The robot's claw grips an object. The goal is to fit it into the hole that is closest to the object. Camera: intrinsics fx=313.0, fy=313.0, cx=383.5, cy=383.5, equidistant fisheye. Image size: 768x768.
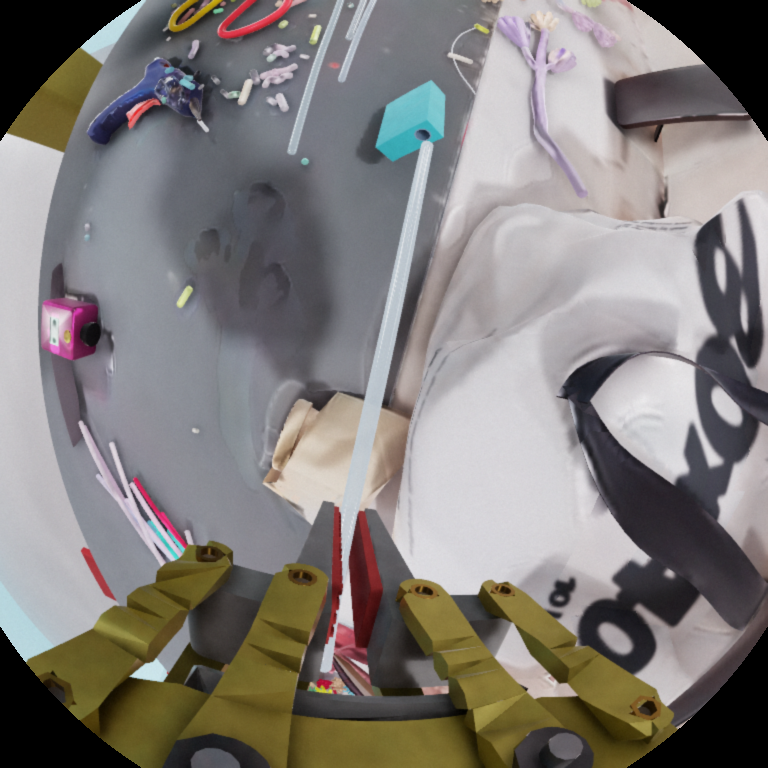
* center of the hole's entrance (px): (422, 134)
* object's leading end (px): (427, 143)
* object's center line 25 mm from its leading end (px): (422, 169)
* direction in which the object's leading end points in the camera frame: [0.19, -0.97, 0.13]
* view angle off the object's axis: 38°
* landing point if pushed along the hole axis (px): (427, 142)
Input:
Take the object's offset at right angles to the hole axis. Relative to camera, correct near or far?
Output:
Near
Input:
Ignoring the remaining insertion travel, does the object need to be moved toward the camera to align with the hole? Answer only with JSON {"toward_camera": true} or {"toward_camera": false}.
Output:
{"toward_camera": true}
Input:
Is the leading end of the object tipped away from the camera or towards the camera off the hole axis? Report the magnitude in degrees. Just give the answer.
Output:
1° away
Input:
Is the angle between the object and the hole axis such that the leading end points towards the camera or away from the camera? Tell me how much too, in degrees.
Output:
1° away
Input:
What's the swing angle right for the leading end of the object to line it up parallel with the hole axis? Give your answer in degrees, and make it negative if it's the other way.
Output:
-3
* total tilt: 3°
